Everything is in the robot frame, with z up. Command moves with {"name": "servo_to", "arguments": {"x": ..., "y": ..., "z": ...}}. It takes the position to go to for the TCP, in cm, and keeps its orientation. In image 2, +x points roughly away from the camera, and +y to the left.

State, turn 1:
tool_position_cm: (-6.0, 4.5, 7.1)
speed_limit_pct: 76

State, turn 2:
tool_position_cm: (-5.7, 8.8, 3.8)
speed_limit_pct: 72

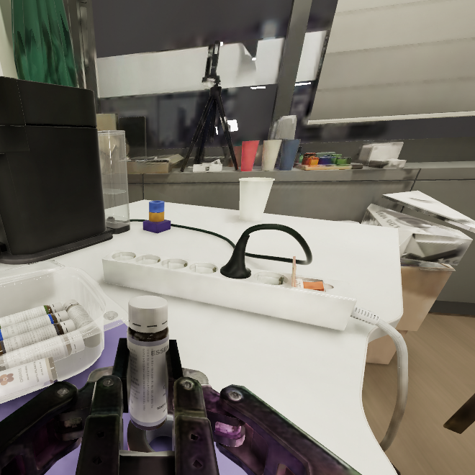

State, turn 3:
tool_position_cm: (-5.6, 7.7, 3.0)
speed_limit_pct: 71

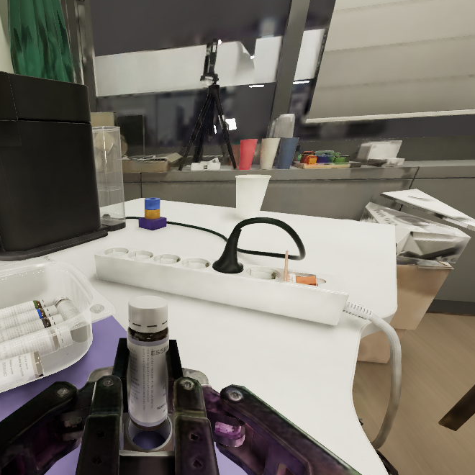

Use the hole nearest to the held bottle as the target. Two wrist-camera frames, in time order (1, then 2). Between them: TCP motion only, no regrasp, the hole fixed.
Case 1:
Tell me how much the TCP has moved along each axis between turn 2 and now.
(0.1, -1.1, -0.8)
